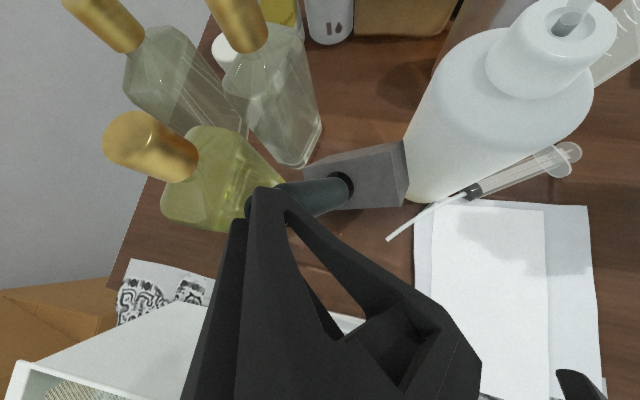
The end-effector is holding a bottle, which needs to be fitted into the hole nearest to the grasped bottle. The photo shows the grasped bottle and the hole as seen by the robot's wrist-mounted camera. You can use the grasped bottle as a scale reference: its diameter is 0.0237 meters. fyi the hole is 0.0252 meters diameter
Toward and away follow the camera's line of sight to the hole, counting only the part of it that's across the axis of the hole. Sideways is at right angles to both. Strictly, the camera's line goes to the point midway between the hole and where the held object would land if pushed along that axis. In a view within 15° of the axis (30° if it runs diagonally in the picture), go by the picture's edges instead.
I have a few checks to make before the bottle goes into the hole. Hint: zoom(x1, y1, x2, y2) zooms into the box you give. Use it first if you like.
zoom(290, 150, 390, 250)
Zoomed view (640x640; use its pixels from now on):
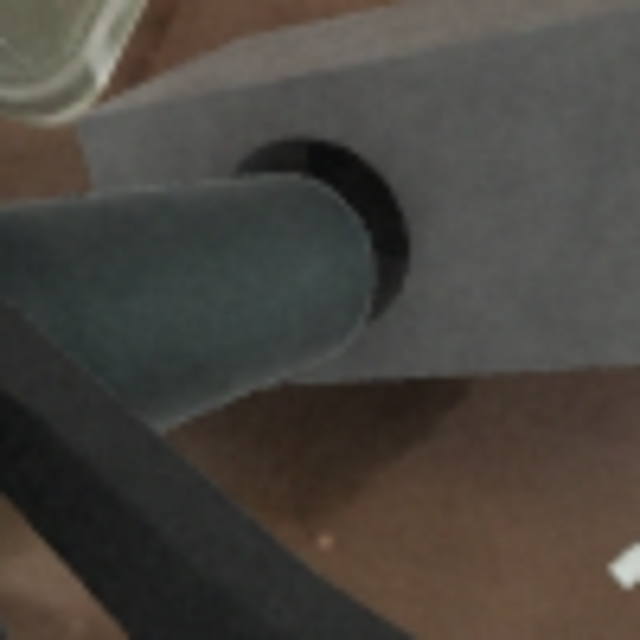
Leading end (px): [288, 270]
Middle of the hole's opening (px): [311, 238]
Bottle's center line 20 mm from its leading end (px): [210, 290]
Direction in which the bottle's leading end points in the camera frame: [0.49, -0.14, 0.86]
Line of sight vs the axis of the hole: 31.2 degrees
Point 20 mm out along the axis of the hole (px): [238, 300]
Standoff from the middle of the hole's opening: 2.6 mm
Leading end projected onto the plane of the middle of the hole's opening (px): [297, 262]
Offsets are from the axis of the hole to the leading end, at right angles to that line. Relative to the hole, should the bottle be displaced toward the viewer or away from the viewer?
Toward the viewer
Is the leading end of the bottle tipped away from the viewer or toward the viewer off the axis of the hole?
Away
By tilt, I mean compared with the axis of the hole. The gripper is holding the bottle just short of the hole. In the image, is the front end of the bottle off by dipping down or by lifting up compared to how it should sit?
down
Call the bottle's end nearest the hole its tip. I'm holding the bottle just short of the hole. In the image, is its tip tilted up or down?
Down
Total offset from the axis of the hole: 3.9 mm
